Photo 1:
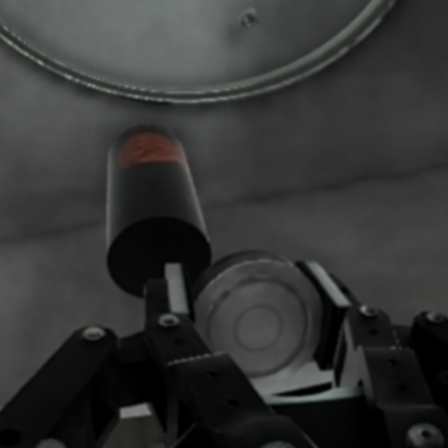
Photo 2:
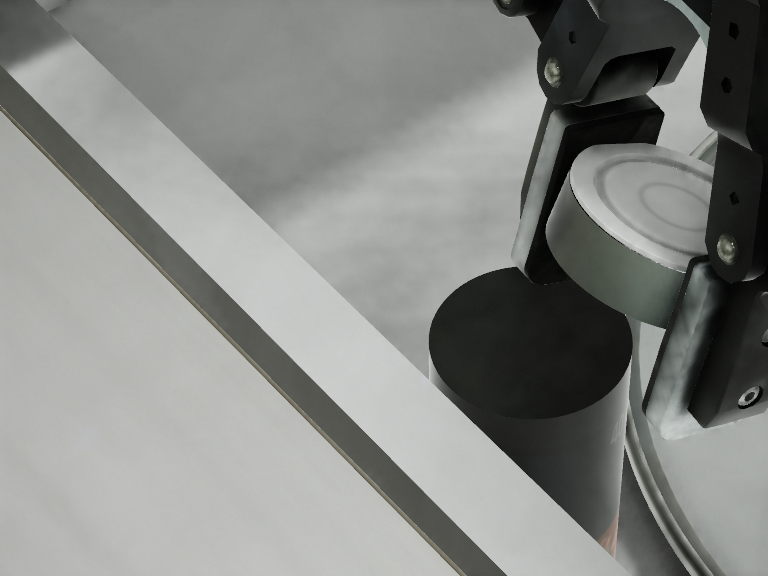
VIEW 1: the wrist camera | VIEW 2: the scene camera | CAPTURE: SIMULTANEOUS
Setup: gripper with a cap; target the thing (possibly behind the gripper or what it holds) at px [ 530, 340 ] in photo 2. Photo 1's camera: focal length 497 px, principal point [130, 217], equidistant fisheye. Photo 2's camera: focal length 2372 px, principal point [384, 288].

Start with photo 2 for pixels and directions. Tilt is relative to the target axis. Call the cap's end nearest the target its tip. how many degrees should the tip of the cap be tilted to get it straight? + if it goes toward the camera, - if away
-15.5°
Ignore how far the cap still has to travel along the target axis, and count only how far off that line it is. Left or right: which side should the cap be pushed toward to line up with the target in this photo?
left
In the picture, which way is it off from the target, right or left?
right
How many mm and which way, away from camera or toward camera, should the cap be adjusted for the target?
15 mm away from the camera.
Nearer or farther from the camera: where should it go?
farther
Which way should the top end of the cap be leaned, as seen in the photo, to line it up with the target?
Left
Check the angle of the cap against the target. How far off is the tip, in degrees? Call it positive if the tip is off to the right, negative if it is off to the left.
-17.9°
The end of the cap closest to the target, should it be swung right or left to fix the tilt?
It should be swung right.
